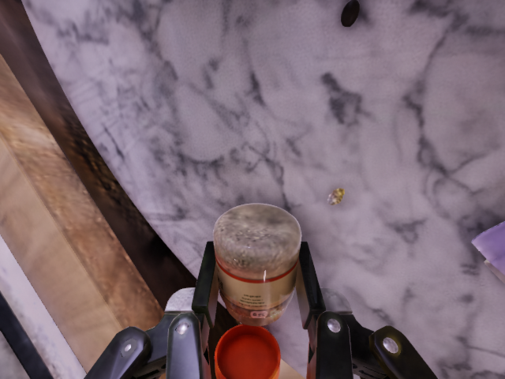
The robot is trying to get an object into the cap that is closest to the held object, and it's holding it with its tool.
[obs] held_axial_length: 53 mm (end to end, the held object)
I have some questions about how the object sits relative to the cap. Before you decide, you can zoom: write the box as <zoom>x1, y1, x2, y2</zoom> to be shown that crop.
<zoom>130, 119, 390, 379</zoom>
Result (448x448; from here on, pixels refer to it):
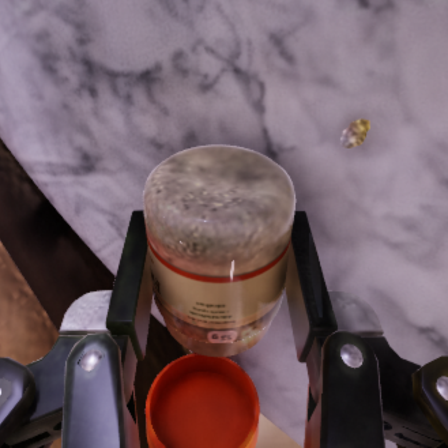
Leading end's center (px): (217, 300)
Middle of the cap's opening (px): (202, 400)
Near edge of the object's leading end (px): (218, 357)
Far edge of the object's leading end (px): (216, 257)
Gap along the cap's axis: 43.5 mm
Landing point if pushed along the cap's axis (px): (216, 397)
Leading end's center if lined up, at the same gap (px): (202, 303)
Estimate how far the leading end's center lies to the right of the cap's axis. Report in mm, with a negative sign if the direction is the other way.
5.3
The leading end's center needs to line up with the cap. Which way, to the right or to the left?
Left
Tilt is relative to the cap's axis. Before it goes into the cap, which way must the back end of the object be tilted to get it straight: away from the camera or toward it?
The back end must be tilted 11.9° away from the camera.
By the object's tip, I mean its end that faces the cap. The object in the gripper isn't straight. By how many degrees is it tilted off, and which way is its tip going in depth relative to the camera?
11.9°, tip away from the camera
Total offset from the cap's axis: 5.4 mm
